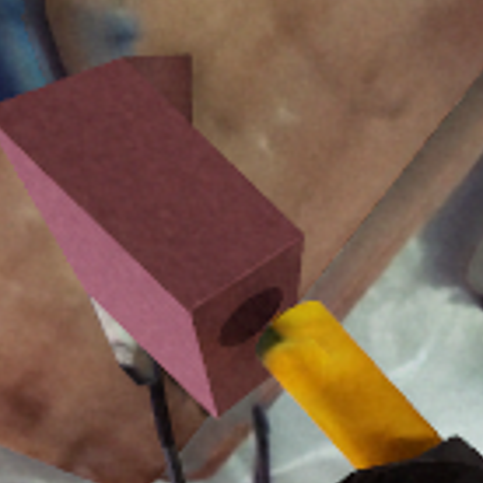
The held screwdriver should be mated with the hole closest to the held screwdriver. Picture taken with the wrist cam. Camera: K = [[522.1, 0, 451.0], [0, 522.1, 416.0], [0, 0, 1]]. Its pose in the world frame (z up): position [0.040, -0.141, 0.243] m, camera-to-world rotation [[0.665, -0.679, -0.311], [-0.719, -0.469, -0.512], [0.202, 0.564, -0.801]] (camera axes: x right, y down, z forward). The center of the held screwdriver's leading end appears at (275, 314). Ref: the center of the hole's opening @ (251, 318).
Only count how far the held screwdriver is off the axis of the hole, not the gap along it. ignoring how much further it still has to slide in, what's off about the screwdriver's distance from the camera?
it's too close
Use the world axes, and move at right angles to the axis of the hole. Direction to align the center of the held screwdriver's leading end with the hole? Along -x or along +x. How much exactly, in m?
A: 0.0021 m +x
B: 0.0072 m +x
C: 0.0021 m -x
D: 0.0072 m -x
D
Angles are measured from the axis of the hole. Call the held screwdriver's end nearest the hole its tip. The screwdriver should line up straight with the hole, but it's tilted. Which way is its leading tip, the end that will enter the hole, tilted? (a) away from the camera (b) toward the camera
a
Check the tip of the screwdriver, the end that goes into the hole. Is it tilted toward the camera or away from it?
Away from it
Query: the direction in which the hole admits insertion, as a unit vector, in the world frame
[0.00, 0.85, -0.53]
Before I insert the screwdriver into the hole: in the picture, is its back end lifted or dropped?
Dropped
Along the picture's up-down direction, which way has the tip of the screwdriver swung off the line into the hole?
Upward
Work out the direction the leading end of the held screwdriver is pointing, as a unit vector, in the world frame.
[0.03, 0.79, -0.61]
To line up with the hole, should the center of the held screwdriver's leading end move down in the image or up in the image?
down
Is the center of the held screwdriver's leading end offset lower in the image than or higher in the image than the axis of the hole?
higher
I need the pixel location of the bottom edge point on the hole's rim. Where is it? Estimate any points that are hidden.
(221, 346)
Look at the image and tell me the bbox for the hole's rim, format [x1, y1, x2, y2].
[218, 287, 283, 347]
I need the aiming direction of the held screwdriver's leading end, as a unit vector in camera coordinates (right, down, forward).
[-0.67, -0.74, 0.08]
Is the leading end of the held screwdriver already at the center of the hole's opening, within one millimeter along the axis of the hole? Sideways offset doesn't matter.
no
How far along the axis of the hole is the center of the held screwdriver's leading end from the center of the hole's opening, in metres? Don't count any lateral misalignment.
0.0059 m
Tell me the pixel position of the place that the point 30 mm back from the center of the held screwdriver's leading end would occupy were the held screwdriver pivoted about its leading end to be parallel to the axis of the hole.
(374, 410)
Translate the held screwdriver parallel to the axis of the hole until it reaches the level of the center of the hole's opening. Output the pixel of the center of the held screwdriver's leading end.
(255, 295)
